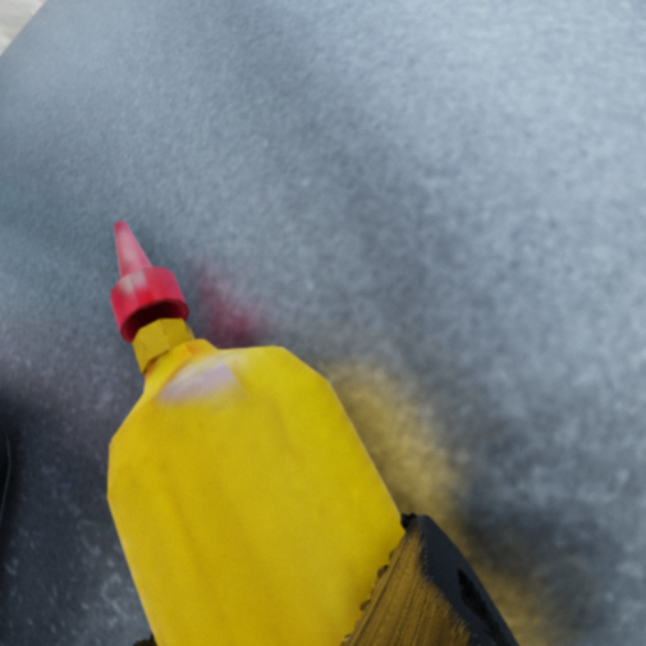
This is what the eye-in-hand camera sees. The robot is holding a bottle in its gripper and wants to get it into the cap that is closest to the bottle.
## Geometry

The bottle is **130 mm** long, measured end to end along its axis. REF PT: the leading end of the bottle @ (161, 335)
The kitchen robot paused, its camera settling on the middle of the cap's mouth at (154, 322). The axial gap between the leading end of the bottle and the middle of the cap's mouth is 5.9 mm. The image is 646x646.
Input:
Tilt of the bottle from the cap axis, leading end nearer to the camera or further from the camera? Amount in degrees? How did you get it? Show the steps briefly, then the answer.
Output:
Leading end at (161, 335)
50 mm back along its center line: (232, 523)
If it were straight, that would be at (235, 522)
The difference has a component of 0.8 px nearer to the camera
At about 0.59 px/mm, that's 0.8 / 0.59 = 1.4 mm
Its rear end leans asin(1.4 / 50) = 2° that way, so its leading end points further from the camera
=> Further, 2°
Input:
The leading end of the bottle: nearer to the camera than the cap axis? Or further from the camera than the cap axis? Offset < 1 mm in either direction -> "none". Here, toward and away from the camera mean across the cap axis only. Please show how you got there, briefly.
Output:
Leading end at (161, 335), cap at (154, 322)
Gap along the axis ≈ 5.9 mm
Pushed straight in, it lands at (154, 317)
Its miss has a component of 4.1 px nearer to the camera
Scale that way ≈ 2.07 px/mm
Offset = 4.1 / 2.07 = 2.0 mm
=> Nearer
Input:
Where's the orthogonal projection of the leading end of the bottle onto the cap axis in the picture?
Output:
(161, 340)
